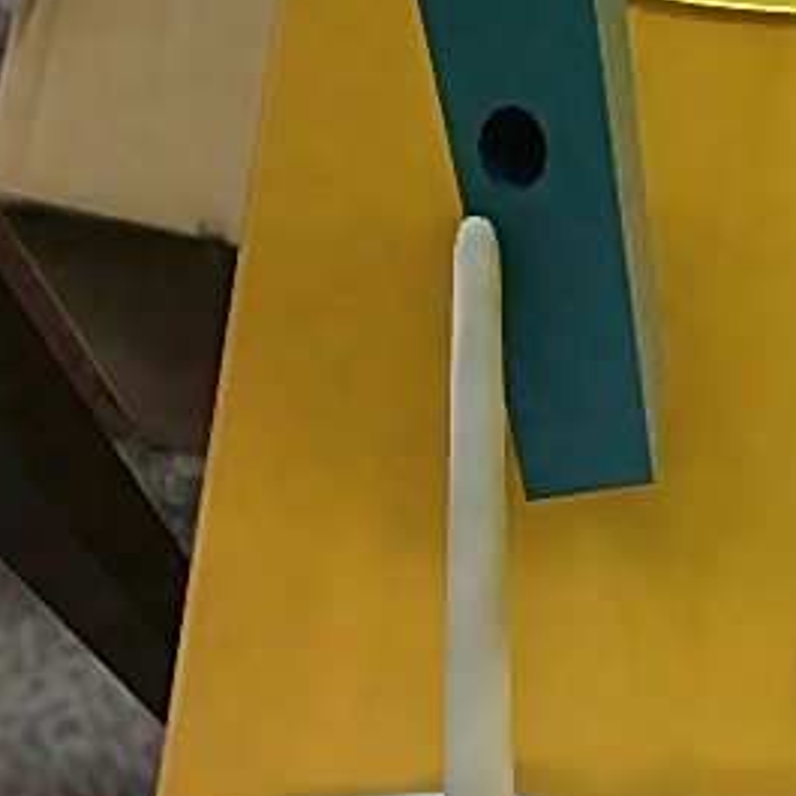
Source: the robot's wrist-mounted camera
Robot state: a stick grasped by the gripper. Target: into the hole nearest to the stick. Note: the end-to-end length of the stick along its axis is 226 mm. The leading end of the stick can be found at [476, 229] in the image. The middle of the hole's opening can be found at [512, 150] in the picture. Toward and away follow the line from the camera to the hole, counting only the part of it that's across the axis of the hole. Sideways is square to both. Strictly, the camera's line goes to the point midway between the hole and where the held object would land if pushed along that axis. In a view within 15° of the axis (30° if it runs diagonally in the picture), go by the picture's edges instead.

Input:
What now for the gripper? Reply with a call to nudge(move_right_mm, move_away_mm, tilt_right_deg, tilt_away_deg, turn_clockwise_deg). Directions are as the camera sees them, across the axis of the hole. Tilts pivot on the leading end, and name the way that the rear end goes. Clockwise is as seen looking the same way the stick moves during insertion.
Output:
nudge(1.3, -5.8, -11, -11, 0)
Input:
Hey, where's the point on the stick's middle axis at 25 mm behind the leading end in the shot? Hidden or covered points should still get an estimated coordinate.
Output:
[477, 406]
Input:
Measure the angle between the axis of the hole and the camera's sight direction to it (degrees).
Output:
20
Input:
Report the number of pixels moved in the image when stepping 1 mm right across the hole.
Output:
9.7
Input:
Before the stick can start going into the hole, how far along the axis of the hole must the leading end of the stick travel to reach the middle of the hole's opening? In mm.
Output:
6.4 mm
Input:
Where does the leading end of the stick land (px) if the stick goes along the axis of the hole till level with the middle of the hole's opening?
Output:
[484, 203]
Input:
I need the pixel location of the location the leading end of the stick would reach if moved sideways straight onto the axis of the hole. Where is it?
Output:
[505, 175]
